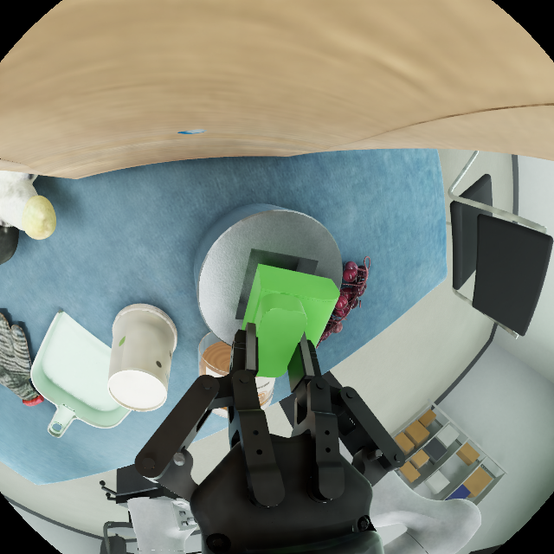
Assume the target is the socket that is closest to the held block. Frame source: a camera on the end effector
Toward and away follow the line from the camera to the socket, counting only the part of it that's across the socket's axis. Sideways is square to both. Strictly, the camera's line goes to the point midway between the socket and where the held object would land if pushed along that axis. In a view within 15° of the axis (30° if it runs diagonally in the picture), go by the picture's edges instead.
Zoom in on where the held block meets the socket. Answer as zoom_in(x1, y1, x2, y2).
zoom_in(180, 230, 350, 400)
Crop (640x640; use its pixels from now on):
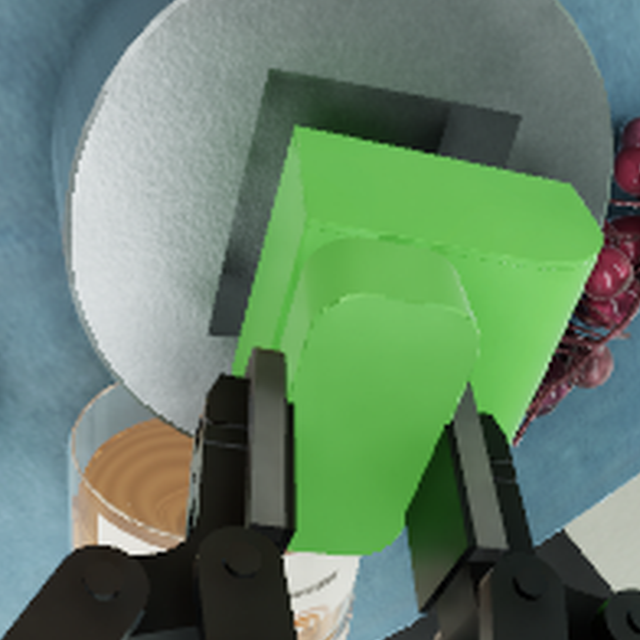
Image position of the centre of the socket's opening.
[367, 224]
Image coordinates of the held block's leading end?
[397, 279]
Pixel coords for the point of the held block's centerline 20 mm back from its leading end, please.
[412, 332]
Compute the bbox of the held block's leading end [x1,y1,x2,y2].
[232, 125, 571, 401]
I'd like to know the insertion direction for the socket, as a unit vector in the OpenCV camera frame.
[-0.36, -0.36, 0.86]
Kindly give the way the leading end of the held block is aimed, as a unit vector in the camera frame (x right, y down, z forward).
[-0.12, -0.44, 0.89]
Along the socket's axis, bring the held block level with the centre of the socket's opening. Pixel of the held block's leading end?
[376, 254]
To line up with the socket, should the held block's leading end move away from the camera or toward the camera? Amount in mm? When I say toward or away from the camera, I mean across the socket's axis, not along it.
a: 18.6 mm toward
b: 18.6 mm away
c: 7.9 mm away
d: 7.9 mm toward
d
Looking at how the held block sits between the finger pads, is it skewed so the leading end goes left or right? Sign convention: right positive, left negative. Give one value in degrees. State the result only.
0
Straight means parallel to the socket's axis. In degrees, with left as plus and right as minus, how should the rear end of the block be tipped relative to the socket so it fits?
-14°
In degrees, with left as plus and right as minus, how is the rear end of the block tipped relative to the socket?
+14°
